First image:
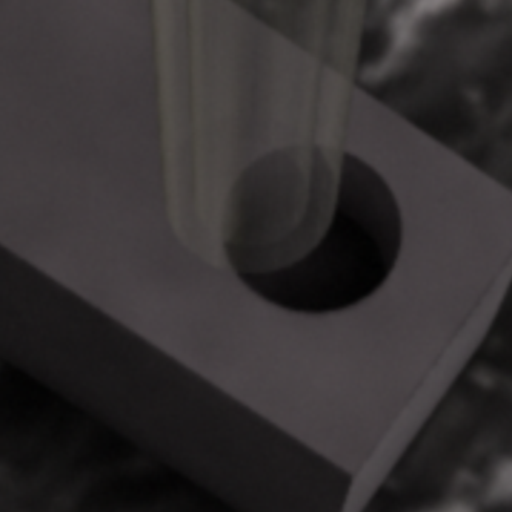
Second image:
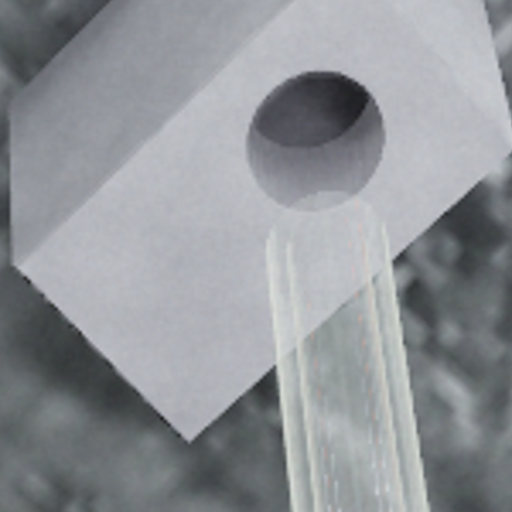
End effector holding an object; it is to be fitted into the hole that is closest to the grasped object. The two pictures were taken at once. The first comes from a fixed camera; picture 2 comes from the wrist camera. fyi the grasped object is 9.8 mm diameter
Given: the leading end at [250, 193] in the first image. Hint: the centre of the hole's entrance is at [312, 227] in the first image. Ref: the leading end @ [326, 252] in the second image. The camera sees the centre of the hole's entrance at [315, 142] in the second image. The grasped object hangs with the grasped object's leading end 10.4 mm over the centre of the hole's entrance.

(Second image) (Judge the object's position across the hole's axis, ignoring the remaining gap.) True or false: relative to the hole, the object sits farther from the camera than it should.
True
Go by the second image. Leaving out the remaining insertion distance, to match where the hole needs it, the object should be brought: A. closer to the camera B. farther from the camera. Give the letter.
A
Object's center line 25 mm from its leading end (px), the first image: [257, 28]
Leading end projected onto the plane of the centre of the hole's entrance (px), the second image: [317, 194]
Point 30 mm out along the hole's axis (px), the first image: [343, 51]
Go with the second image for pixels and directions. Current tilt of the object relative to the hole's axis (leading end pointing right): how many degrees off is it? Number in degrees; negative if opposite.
0.6
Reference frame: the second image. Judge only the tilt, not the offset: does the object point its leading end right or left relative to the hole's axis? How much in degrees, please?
Right, 0.6 deg
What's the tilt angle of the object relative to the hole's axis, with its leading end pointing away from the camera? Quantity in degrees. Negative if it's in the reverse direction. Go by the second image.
-0.6
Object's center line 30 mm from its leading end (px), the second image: [350, 438]
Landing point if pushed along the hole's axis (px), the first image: [246, 245]
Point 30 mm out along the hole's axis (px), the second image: [341, 313]
